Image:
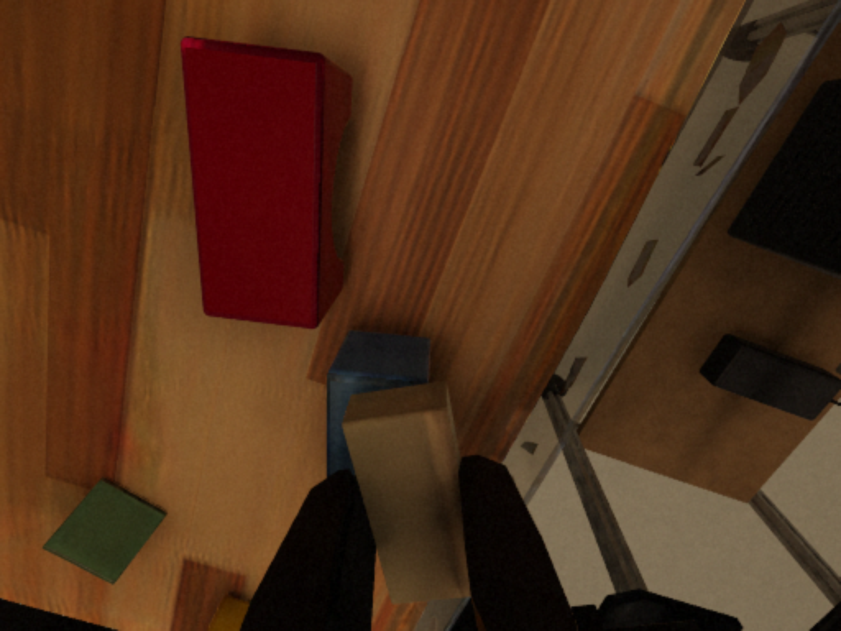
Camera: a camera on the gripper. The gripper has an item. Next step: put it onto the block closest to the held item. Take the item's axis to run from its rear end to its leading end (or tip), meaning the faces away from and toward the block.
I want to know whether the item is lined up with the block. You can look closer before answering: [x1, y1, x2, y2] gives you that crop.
[270, 221, 680, 631]
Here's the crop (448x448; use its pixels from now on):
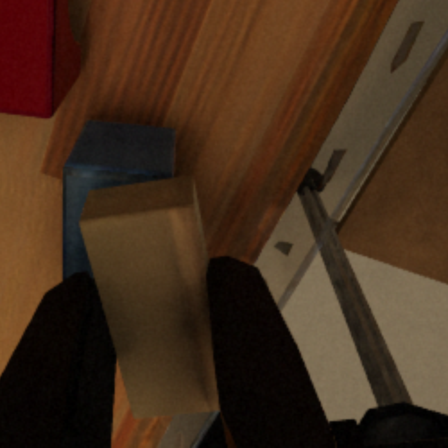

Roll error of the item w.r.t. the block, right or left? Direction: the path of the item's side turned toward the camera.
Left

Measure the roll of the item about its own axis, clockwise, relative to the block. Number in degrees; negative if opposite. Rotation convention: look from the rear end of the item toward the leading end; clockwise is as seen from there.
-16

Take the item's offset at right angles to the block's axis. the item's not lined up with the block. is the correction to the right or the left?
to the left

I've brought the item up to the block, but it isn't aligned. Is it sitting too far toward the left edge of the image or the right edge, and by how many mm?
The right edge, 14 mm

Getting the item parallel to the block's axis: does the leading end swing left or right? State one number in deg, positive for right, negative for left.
0

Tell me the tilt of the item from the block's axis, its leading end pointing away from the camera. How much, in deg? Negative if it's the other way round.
+4

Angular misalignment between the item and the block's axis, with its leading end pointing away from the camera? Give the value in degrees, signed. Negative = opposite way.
+4
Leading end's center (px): (163, 283)
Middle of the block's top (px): (112, 269)
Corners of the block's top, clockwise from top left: (60, 167), (174, 178), (155, 355), (60, 345)
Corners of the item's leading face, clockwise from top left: (88, 188), (192, 173), (228, 366), (138, 375)
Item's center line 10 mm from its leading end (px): (161, 312)
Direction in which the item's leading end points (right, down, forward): [0.04, -0.32, 0.95]
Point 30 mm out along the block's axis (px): (90, 371)
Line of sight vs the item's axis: 40 degrees
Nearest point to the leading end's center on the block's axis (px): (110, 279)
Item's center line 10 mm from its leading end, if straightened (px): (161, 314)
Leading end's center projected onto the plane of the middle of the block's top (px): (164, 273)
